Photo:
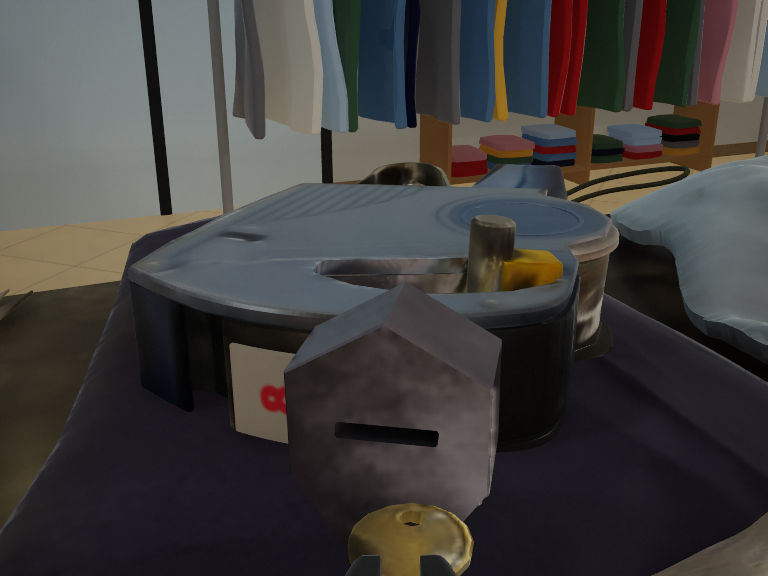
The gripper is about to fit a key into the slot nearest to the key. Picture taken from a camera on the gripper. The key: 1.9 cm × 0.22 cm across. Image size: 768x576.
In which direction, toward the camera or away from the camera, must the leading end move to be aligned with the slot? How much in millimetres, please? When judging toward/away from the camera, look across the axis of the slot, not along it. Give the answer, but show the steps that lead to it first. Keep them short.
Leading end at (409, 507), slot at (385, 434)
Gap along the axis ≈ 24.5 mm
Pushed straight in, it lands at (432, 429)
Its miss has a component of 20.4 px toward the camera
Scale that way ≈ 4.52 px/mm
Offset = 20.4 / 4.52 = 4.5 mm
=> away, 4.5 mm

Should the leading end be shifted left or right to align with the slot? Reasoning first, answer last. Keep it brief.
Leading end at (409, 507), slot at (385, 434)
Gap along the axis ≈ 24.5 mm
Pushed straight in, it lands at (432, 429)
Its miss has a component of 43.0 px right
Scale that way ≈ 5.3 px/mm
Offset = 43.0 / 5.3 = 8.1 mm
=> left

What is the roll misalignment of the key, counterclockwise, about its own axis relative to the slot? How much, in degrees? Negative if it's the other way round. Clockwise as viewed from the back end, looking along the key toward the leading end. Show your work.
Across its leading end, its midline runs from (378, 507) to (441, 506)
Matched to the slot, that would run from (378, 506) to (441, 507)
So it's rolled about 1° counterclockwise
=> 1

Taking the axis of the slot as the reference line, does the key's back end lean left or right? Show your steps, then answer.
Leading end at (409, 507)
10 mm back along its center line: (408, 548)
If it were straight, that would be at (397, 546)
The difference has a component of 10.6 px right
At about 6.74 px/mm, that's 10.6 / 6.74 = 1.6 mm
Its back end leans asin(1.6 / 10) = 9° that way, so its leading end points left
=> right
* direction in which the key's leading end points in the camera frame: [0.05, -0.36, 0.93]
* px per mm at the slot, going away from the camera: 4.5
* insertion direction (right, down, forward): [0.21, -0.35, 0.91]
